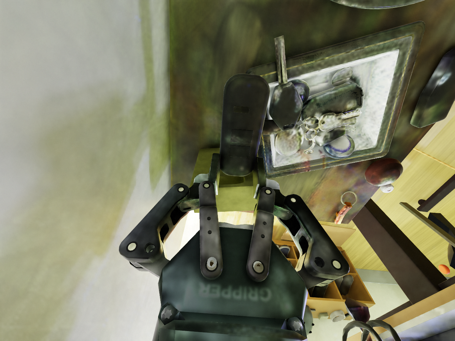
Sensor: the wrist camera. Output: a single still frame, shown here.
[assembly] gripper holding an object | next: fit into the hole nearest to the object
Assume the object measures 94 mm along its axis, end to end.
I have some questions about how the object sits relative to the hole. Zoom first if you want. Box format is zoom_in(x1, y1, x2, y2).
zoom_in(180, 50, 330, 200)
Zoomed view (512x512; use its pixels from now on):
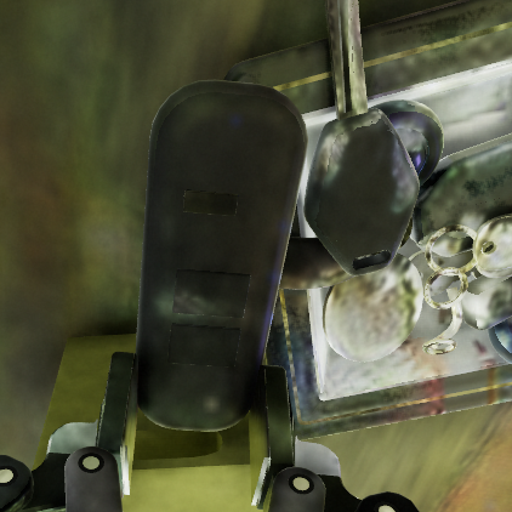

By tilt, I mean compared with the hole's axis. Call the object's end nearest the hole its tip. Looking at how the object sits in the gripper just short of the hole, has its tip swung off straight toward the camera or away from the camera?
Its tip has swung 2° away from the camera.

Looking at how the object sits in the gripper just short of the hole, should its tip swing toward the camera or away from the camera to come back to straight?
Its tip should swing 2° toward the camera.

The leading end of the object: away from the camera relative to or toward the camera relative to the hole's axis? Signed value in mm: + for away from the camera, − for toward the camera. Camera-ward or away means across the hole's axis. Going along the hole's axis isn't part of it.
-0.9

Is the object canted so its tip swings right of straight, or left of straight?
Left

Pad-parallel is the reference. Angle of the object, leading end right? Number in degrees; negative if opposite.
-1

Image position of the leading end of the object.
(189, 424)

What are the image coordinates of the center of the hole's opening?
(162, 443)

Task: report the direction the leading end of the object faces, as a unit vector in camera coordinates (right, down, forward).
[-0.08, 0.80, 0.59]

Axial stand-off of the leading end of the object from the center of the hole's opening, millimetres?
7.3 mm

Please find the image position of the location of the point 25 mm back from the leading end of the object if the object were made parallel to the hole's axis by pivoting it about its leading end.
(186, 353)

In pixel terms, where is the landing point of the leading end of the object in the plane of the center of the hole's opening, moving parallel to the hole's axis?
(190, 443)

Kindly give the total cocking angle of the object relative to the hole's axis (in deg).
8

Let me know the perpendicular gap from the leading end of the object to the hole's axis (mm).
9.1
